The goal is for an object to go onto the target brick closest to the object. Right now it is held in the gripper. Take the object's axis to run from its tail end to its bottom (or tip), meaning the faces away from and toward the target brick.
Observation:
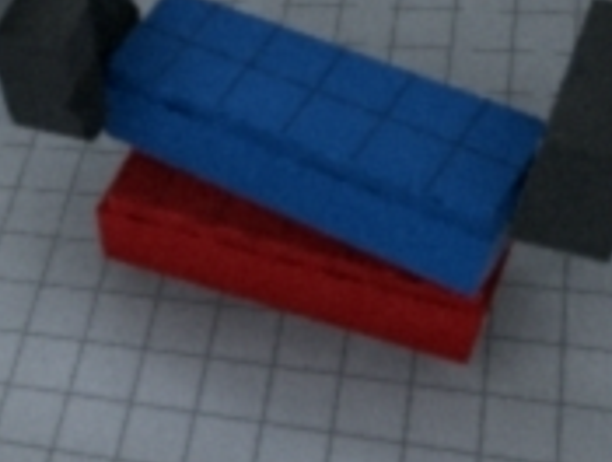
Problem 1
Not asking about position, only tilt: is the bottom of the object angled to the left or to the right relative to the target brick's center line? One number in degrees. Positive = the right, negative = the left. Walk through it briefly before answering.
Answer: Bottom at [309, 160]
10 mm back along its center line: [313, 100]
If it were straight, that would be at [315, 95]
The difference has a component of 1.4 px to the left
At about 9.58 px/mm, that's 1.4 / 9.58 = 0.1 mm
Its tail end leans asin(0.1 / 10) = 1° that way, so its bottom points to the right
=> 1

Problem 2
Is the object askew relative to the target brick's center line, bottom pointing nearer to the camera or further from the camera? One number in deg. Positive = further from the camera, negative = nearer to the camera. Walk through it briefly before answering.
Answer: If it were straight, the object would be seen about 43° from end-on
It's seen about 39° from end-on
Its tail end leans 43 - 39 = 4° nearer to the camera, so its bottom points further from the camera
=> 4

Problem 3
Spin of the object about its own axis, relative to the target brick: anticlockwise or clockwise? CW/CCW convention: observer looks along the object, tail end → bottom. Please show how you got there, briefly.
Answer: Across its bottom, its midline runs from [140, 90] to [508, 243]
Matched to the target brick, that would run from [123, 114] to [524, 213]
So it's rolled about 10° clockwise
=> Clockwise

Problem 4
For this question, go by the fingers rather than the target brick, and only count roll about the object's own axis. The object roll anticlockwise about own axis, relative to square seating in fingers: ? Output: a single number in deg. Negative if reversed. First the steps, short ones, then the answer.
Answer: Across its bottom, its midline runs from [140, 90] to [508, 243]
Square in the fingers, that would run from [121, 118] to [525, 208]
So it's rolled about 12° clockwise
=> -12

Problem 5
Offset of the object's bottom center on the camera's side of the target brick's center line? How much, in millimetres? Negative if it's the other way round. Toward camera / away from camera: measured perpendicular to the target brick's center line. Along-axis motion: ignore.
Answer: -2.8

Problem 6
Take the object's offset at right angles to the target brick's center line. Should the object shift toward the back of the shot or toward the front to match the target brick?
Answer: Toward the front
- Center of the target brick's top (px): [299, 200]
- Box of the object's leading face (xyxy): [104, 47, 543, 298]
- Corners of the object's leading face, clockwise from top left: [174, 47], [543, 189], [472, 298], [104, 134]
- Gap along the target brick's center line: 3.9 mm
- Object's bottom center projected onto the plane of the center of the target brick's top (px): [307, 183]
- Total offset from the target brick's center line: 2.8 mm
